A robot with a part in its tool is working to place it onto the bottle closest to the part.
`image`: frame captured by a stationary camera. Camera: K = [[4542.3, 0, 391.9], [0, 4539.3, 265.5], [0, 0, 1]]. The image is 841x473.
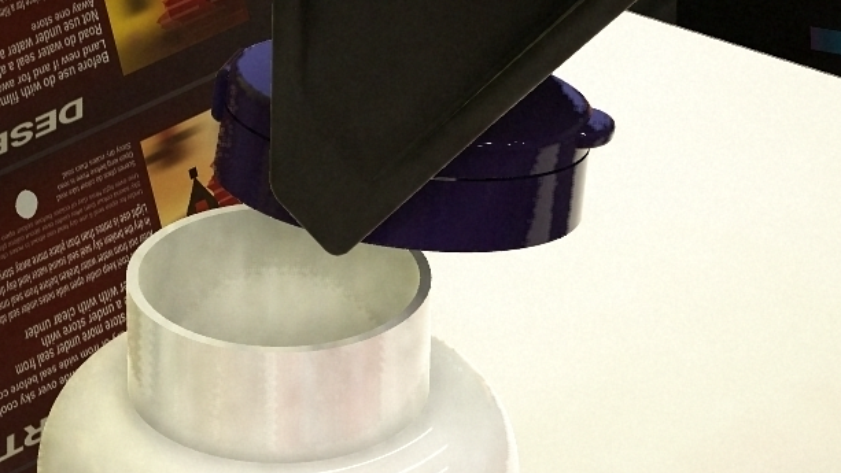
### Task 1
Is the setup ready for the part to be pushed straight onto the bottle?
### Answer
Not yet. Tilt the part's top 7° left and 11° closer to the camera, pivoting on its leading end. Move the part 1.51 cm left and 0.23 cm farther from the camera. Then guide it straight on.
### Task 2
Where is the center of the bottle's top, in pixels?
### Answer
[278, 275]
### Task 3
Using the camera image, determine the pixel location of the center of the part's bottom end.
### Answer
[398, 190]
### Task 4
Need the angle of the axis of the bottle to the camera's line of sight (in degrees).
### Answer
60°
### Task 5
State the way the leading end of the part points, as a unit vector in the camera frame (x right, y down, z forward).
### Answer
[-0.13, 0.94, 0.32]
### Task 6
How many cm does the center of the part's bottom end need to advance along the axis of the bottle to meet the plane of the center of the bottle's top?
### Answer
1.38 cm
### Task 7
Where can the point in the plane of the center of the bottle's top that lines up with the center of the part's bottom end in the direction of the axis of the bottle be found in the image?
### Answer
[396, 285]
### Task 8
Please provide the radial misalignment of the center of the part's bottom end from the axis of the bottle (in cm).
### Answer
1.53 cm
